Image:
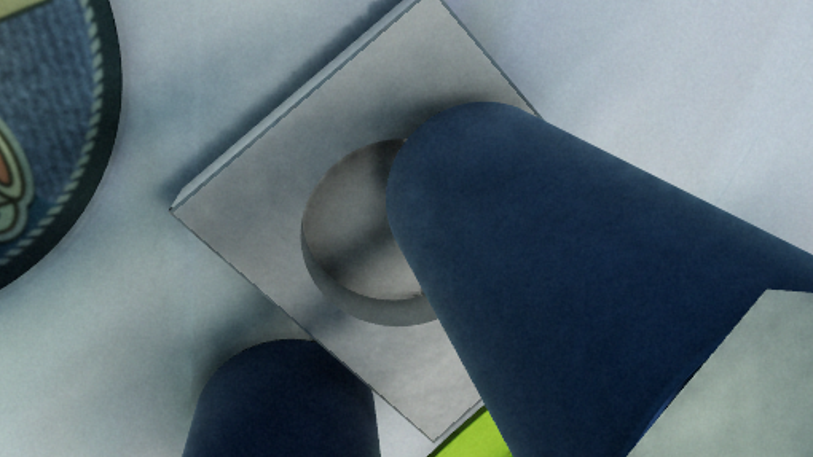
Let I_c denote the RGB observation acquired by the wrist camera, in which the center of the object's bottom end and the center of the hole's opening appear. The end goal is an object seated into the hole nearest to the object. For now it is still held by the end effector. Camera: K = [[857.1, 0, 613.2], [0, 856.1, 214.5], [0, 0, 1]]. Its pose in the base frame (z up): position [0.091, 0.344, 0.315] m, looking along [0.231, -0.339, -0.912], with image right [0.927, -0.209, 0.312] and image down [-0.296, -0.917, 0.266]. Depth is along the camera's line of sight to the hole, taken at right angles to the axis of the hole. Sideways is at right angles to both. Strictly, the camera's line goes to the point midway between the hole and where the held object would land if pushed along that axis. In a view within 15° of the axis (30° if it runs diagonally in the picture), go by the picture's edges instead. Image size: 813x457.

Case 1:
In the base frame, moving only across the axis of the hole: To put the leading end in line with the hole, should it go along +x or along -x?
-x
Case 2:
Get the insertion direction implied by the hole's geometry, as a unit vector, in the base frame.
[0.00, 0.00, -1.00]
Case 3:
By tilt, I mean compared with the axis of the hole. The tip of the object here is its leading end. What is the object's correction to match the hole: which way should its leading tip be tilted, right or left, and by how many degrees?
Right, 3.9 degrees
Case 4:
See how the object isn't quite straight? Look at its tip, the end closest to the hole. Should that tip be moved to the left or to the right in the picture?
Right
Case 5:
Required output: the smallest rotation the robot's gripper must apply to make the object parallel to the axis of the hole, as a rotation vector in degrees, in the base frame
[0, -4, 0]
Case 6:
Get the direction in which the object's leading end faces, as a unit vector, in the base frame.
[-0.07, 0.01, -1.00]
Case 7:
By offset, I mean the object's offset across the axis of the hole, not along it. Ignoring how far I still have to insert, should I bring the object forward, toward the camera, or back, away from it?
I should bring it back.
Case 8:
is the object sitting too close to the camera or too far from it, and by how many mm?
too close to the camera, 3.6 mm
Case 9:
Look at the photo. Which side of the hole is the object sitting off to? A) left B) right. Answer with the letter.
B
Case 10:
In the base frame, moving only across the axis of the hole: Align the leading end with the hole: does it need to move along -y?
yes
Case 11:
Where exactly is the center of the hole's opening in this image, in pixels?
(404, 235)
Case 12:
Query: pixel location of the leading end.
(481, 194)
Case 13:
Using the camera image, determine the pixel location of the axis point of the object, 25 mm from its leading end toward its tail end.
(501, 213)
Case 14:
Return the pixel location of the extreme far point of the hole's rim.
(446, 315)
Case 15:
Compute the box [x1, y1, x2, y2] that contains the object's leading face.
[385, 101, 569, 283]
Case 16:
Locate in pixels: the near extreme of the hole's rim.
(359, 148)
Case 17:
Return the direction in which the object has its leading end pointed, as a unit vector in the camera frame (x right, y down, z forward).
[-0.38, -0.25, 0.89]
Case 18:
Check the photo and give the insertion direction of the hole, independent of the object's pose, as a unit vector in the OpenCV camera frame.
[-0.31, -0.27, 0.91]
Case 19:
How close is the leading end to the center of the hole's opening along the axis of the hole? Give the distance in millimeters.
7.3 mm
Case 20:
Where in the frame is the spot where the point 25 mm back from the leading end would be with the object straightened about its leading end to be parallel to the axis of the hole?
(495, 214)
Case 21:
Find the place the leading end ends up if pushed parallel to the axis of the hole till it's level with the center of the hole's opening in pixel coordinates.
(478, 189)
